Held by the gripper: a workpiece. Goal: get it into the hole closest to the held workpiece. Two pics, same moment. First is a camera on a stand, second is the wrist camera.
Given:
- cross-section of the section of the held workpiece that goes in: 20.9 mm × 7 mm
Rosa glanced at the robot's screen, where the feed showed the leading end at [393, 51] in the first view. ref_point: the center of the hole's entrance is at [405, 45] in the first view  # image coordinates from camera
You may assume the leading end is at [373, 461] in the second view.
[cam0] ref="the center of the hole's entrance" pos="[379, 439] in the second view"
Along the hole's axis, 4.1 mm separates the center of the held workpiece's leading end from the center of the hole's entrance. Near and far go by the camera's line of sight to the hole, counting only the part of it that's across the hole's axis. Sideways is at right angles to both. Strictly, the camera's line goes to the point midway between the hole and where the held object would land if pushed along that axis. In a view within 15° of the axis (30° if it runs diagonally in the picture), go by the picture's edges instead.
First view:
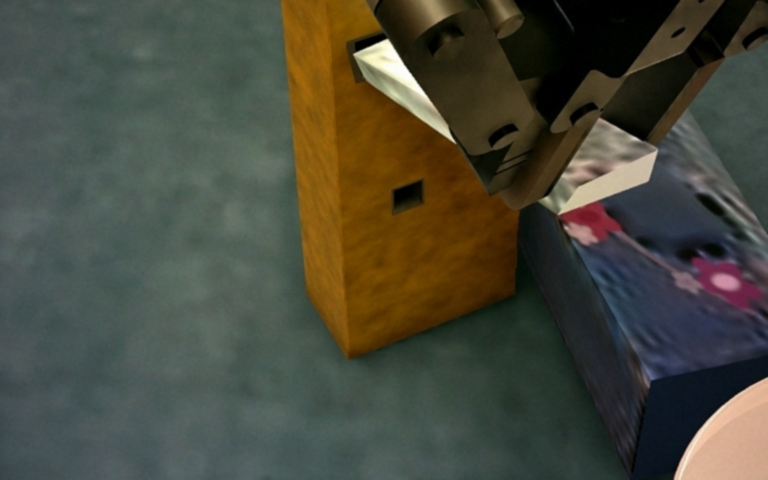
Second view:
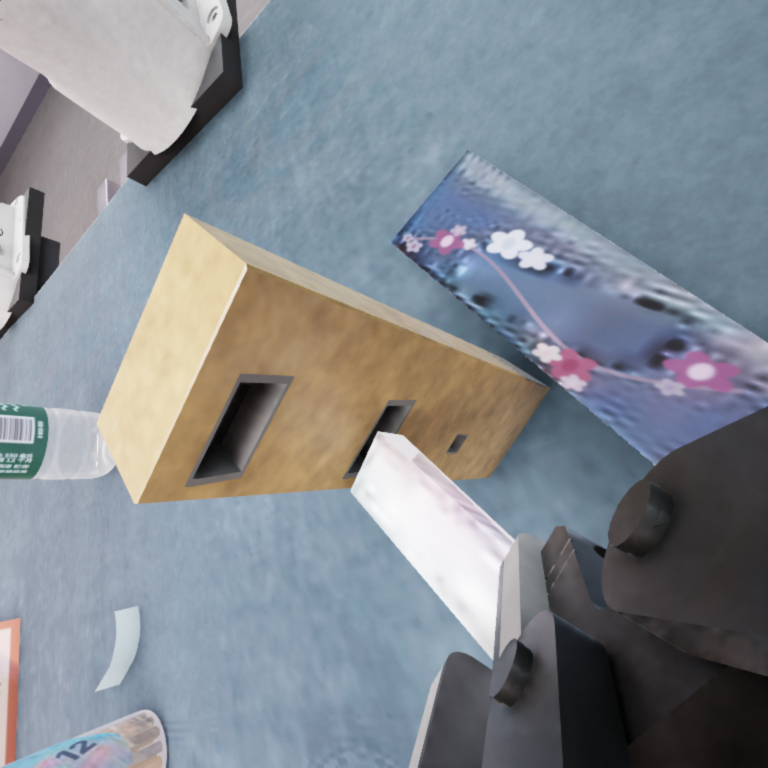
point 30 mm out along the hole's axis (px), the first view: [467, 123]
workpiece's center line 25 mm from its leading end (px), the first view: [453, 87]
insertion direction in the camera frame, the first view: [-0.44, -0.64, 0.63]
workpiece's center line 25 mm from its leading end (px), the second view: [423, 514]
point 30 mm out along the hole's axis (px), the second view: [453, 508]
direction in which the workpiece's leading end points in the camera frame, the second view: [-0.50, -0.39, 0.77]
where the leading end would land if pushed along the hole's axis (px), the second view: [364, 452]
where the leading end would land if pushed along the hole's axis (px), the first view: [385, 40]
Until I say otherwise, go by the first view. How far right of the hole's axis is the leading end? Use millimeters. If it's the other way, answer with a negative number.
-3.0
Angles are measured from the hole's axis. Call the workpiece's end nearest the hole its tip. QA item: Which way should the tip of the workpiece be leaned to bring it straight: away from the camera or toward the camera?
The tip should be leaned 10° toward the camera.
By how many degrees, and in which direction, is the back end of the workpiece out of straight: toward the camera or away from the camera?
10°, toward the camera
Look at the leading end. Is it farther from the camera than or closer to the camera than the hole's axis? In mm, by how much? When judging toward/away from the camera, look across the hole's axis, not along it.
5.2 mm closer
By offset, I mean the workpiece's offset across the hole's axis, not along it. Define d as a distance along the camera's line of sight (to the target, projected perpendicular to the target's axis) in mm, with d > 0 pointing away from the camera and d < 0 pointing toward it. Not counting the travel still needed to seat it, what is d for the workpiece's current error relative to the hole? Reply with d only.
-5.2
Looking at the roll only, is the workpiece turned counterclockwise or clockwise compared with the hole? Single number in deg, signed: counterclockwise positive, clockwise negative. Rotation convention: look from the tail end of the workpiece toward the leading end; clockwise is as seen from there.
1
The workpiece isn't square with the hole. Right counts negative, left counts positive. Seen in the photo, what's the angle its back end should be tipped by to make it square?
12°
